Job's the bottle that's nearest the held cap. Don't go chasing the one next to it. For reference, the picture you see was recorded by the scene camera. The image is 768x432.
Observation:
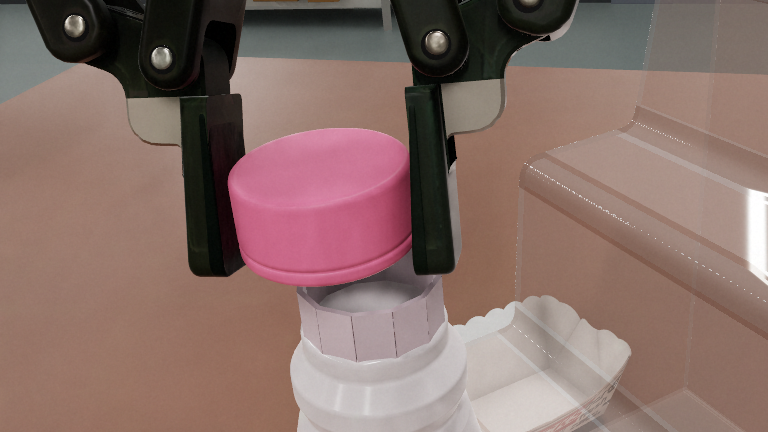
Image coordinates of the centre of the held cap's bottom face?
(330, 239)
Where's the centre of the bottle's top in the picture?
(368, 273)
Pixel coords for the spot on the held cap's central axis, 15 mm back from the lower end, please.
(321, 179)
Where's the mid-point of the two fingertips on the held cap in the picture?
(328, 269)
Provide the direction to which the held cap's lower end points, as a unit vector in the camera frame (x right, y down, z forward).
[0.11, 0.88, 0.47]
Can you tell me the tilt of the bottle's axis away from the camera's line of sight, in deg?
58°
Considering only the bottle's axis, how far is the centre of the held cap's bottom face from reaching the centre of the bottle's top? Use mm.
11 mm
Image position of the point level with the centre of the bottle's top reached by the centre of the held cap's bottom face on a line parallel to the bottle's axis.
(336, 282)
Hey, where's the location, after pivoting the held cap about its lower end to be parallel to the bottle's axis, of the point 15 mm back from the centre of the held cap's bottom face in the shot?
(322, 178)
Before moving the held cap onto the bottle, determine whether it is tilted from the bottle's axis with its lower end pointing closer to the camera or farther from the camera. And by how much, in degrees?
0°
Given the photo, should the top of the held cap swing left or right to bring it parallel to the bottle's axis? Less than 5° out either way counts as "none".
none
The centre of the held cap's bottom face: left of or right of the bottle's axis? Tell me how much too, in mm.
left, 8 mm
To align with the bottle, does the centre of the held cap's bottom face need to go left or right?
right
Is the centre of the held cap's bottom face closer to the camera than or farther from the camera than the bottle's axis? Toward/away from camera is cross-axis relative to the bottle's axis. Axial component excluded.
closer
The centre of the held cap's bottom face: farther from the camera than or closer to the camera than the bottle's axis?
closer
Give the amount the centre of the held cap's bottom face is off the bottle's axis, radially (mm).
8 mm
